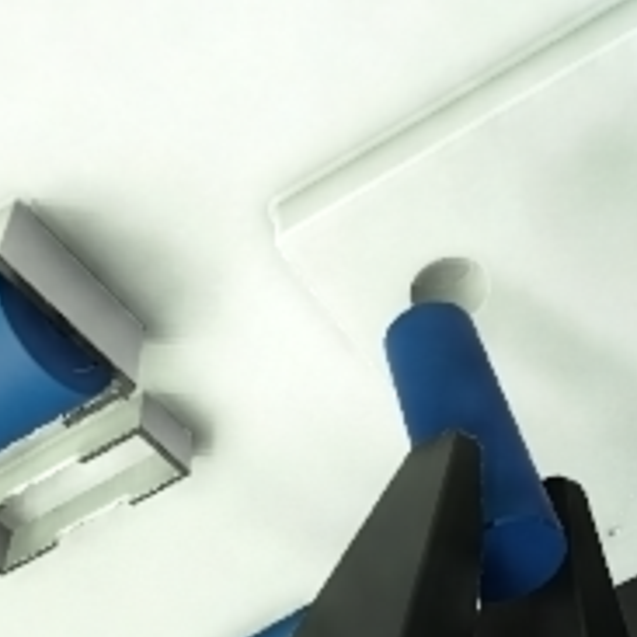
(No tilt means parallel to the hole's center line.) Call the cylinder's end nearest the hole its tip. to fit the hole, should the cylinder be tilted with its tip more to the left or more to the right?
right

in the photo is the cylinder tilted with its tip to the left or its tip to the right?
left

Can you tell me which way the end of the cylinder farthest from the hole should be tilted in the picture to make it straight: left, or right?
Left

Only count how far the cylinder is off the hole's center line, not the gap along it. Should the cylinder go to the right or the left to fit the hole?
It should go to the right.

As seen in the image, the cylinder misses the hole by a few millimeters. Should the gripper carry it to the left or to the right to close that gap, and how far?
To the right, 6.4 mm

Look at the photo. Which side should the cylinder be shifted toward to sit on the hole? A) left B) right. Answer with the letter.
B

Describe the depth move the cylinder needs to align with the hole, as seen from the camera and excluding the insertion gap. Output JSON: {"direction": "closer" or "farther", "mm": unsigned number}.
{"direction": "farther", "mm": 15.1}

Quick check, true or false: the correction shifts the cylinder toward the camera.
False

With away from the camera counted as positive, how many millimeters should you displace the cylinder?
15.1 mm
